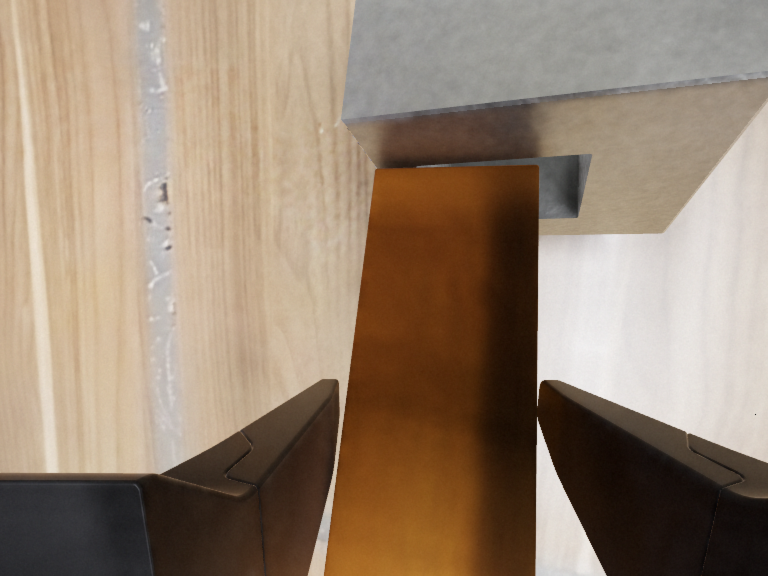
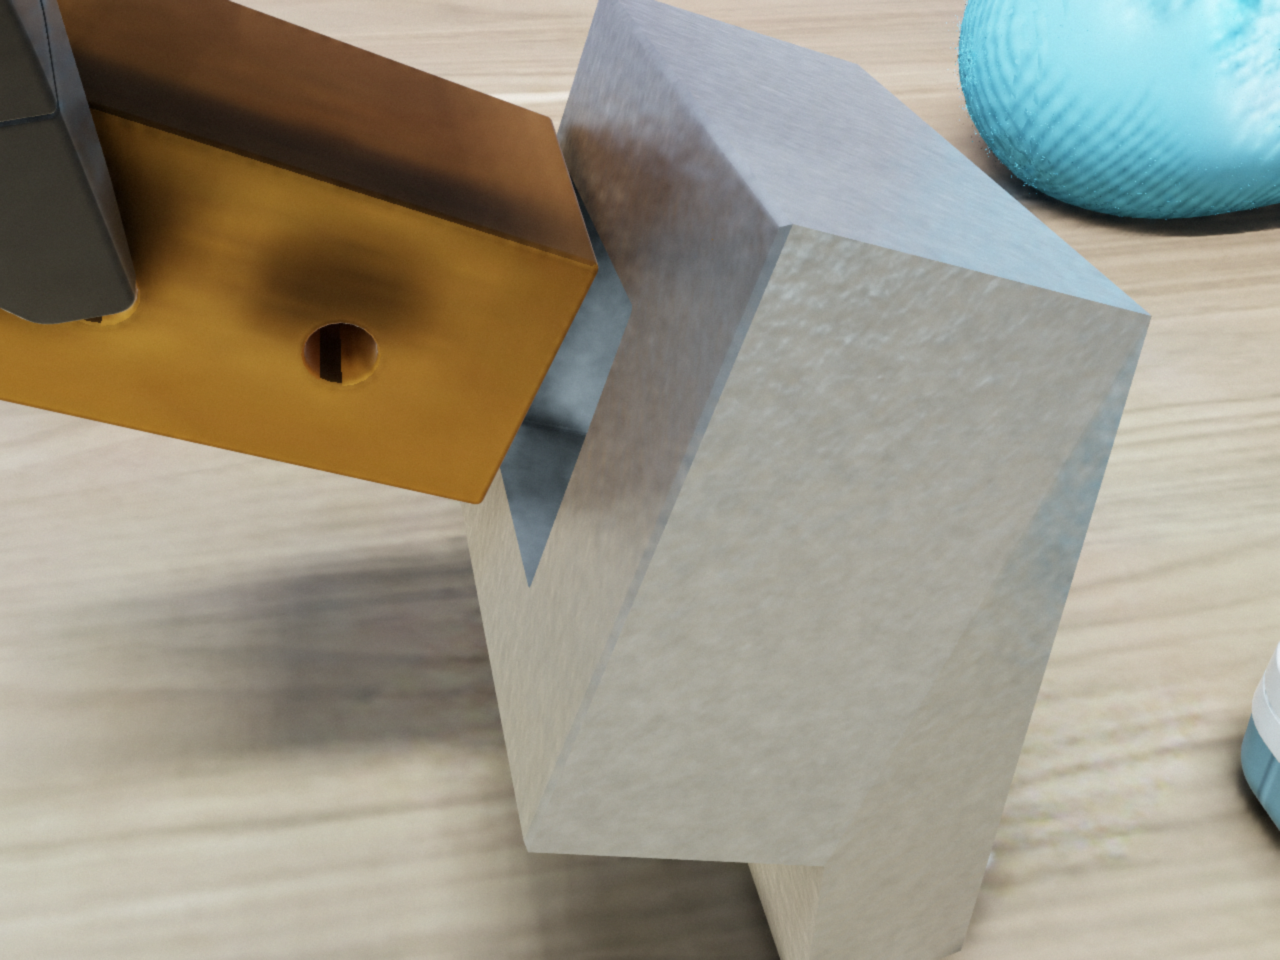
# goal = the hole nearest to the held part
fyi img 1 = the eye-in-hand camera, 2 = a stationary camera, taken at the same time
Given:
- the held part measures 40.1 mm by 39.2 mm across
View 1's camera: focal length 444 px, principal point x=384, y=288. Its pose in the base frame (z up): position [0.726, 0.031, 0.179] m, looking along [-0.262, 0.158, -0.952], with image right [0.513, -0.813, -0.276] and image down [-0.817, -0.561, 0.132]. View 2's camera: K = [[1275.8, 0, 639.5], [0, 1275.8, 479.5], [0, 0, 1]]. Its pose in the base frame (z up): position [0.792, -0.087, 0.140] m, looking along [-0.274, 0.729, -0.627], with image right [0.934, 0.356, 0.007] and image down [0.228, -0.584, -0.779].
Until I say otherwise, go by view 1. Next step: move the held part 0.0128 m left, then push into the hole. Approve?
No. That move goes the wrong way. Swing the held part's tail end 5° away from the camera, pivoting on its leading end. Roll it 6° counterclockwise, as seen from its tail end. Move the held part 0.0128 m right. Then guide it straight in.
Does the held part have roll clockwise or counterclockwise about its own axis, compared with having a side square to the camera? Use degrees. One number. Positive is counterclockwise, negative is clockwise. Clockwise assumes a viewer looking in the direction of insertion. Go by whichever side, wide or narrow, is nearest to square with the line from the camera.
5
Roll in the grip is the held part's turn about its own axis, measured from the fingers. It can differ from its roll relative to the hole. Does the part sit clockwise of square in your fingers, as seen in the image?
No
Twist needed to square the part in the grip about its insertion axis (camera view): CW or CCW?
CW
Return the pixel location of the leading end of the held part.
x=458, y=202
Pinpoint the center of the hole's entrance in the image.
x=504, y=194
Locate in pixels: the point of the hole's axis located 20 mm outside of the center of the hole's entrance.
x=501, y=262
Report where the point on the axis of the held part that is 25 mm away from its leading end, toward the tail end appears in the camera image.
x=452, y=286
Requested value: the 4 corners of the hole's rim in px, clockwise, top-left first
x=415, y=166, x=592, y=153, x=578, y=218, x=446, y=221
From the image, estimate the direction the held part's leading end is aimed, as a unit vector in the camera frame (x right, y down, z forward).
[0.11, -0.95, 0.28]
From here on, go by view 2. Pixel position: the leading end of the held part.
x=518, y=307
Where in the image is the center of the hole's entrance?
x=549, y=371
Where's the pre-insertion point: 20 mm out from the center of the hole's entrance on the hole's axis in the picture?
x=397, y=341
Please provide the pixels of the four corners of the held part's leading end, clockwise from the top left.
x=554, y=116, x=602, y=267, x=481, y=508, x=455, y=338
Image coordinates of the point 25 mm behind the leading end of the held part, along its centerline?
x=339, y=255
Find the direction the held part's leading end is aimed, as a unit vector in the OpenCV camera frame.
[0.88, 0.21, 0.42]
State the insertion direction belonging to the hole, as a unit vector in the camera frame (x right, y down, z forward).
[0.92, 0.15, 0.36]
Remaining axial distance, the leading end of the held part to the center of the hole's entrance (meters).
0.0029 m
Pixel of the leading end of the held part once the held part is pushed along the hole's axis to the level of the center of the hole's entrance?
x=538, y=311
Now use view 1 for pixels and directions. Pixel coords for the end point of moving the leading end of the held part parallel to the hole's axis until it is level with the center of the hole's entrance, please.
x=458, y=193
